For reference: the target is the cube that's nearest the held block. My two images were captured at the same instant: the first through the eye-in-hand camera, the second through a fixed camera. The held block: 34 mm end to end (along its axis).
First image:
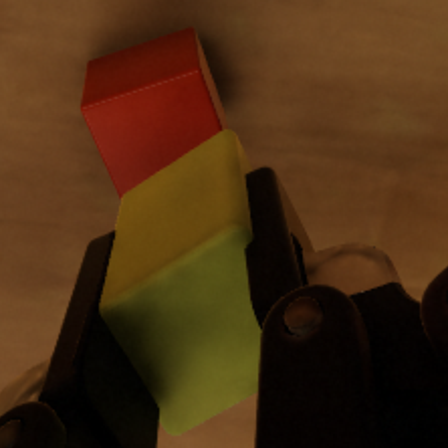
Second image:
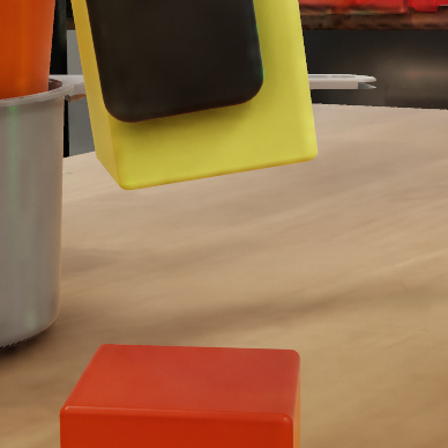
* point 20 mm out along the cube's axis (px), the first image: (162, 187)
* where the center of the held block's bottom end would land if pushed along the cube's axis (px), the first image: (191, 136)
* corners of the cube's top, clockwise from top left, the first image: (77, 108), (200, 66), (238, 169), (122, 207)
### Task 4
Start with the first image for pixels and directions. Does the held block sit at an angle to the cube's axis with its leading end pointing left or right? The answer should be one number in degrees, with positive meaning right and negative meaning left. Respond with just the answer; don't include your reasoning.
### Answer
5
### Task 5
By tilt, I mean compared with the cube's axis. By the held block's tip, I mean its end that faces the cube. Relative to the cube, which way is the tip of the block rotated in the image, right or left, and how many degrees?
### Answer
Right, 5 degrees
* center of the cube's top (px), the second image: (185, 374)
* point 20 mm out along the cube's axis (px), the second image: (182, 243)
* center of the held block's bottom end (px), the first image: (203, 213)
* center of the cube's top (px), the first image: (160, 140)
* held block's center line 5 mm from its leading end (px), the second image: (196, 129)
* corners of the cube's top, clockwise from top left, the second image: (96, 342), (299, 346), (292, 413), (57, 407)
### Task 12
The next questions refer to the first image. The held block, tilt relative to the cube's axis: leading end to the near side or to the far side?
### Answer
far side
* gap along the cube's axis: 30.8 mm
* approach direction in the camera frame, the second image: [0.04, 0.98, 0.18]
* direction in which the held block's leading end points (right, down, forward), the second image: [0.16, 0.96, 0.21]
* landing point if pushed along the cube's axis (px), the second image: (204, 359)
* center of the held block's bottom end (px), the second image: (200, 161)
